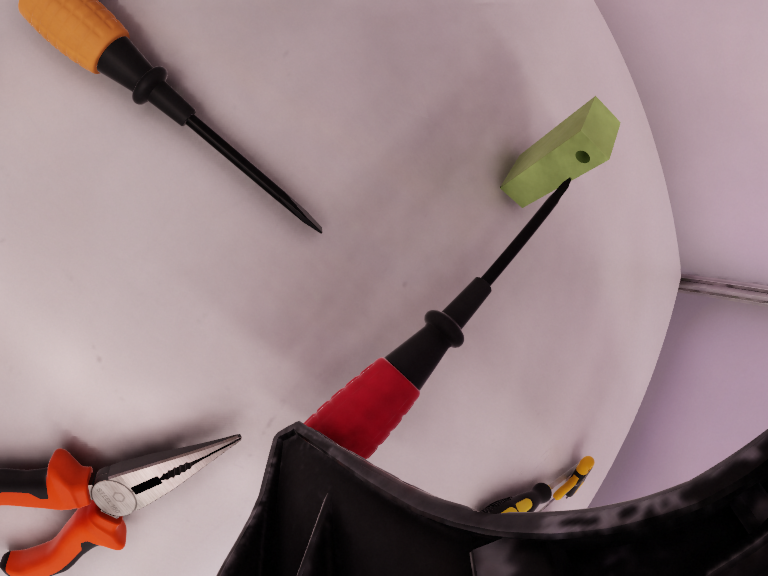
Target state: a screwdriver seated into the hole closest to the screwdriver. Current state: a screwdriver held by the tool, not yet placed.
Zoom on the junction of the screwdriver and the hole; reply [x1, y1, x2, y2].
[520, 120, 630, 230]
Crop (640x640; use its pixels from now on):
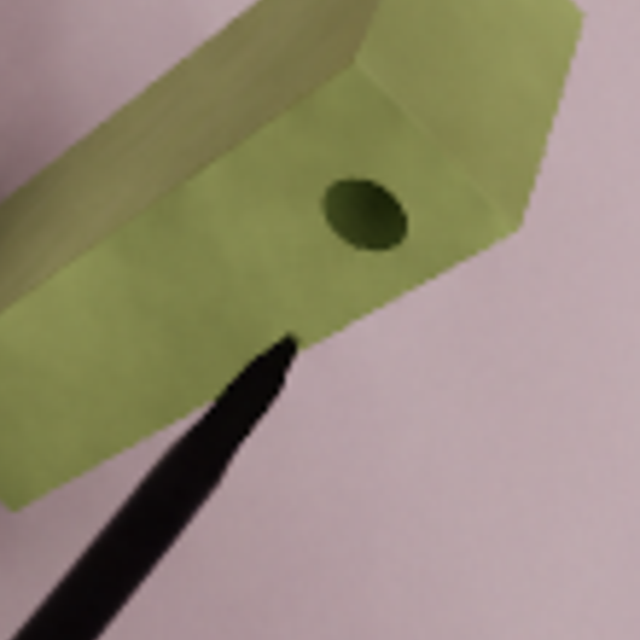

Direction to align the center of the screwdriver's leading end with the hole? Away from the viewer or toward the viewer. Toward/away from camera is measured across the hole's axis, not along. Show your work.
Leading end at (291,340), hole at (365,215)
Gap along the axis ≈ 12.6 mm
Pushed straight in, it lands at (335,240)
Its miss has a component of 36.2 px away from the viewer
Scale that way ≈ 9.11 px/mm
Offset = 36.2 / 9.11 = 4.0 mm
So: toward

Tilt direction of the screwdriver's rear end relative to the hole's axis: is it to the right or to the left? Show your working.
Leading end at (291,340)
30 mm back along its center line: (98,585)
If it were straight, that would be at (159,624)
The difference has a component of 71.8 px to the left
At about 14.6 px/mm, that's 71.8 / 14.6 = 4.9 mm
Its rear end leans asin(4.9 / 30) = 9° that way, so its leading end points to the right
So: left

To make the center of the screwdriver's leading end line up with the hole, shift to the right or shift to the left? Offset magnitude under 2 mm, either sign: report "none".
none

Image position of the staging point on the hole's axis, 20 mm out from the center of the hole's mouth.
(294,380)

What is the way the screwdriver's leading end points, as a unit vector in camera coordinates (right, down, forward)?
[0.69, -0.70, 0.18]
